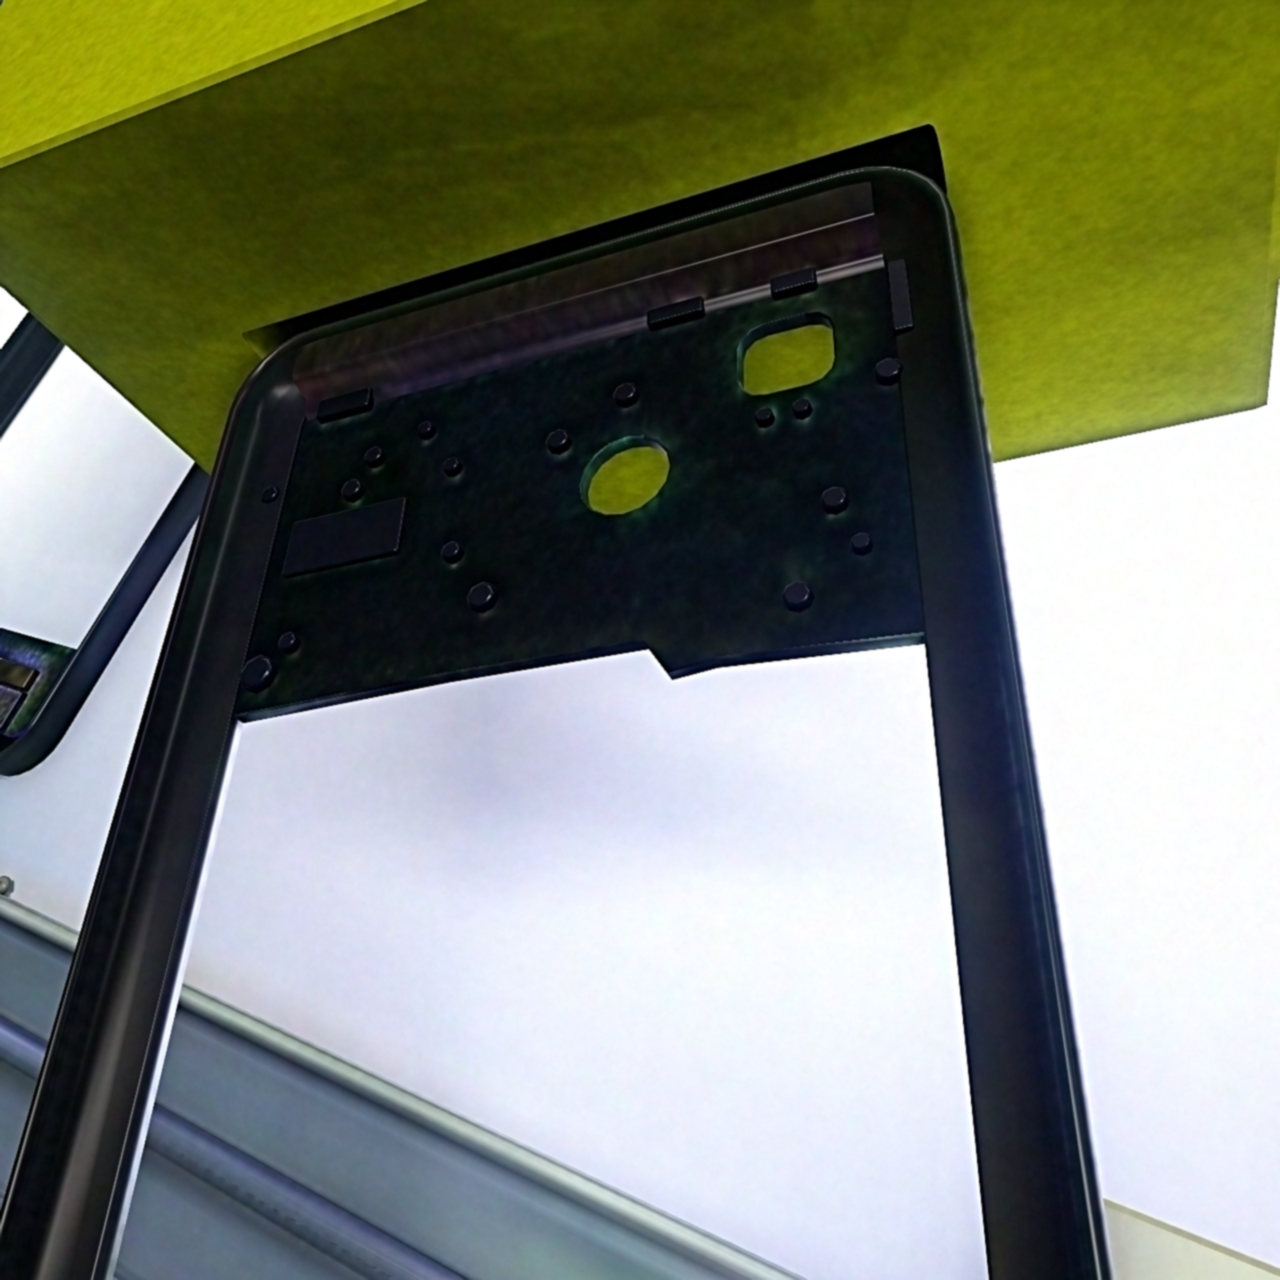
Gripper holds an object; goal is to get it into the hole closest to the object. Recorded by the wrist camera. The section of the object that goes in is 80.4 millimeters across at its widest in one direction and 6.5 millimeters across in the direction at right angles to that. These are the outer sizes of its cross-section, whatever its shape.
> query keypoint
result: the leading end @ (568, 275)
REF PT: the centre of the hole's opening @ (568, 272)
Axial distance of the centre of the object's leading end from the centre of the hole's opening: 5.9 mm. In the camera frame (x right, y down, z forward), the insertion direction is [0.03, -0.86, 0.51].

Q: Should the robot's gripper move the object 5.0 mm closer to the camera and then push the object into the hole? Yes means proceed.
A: No. That move goes the wrong way. Shift the object 5.0 mm farther from the camera. Then guide it straight in.
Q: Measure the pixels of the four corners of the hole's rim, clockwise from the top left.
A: (238, 333), (934, 121), (950, 201), (288, 387)
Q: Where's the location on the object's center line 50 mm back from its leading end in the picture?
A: (529, 683)
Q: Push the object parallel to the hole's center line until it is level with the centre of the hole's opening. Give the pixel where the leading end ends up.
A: (571, 237)
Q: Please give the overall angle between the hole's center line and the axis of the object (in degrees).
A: 1°
